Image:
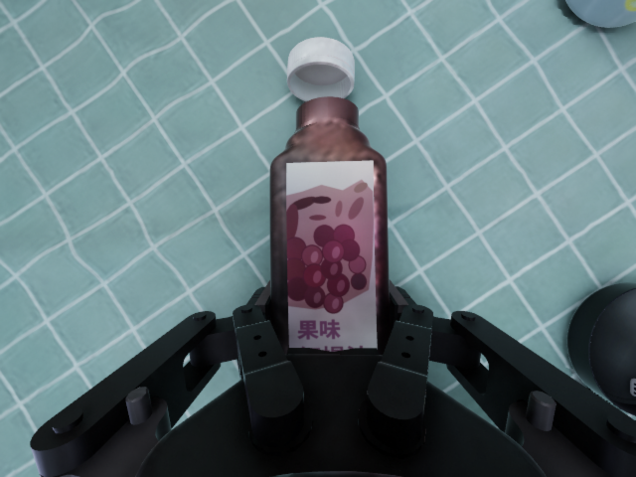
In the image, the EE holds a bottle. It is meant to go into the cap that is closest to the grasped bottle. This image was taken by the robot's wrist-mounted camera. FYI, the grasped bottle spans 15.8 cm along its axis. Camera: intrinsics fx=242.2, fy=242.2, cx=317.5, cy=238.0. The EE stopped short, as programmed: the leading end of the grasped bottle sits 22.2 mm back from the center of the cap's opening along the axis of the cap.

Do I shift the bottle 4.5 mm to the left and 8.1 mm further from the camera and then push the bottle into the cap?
Not yet. Tilt the bottle's back end 3° to the left and 2° further from the camera, pivoting on its leading end. Then make that move, and slide it straight in.
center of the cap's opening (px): [320, 85]
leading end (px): [327, 115]
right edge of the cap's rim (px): [350, 86]
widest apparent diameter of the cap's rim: 60 px
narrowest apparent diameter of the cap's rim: 38 px
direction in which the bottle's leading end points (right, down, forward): [-0.02, -1.00, 0.04]
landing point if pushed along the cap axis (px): [328, 77]
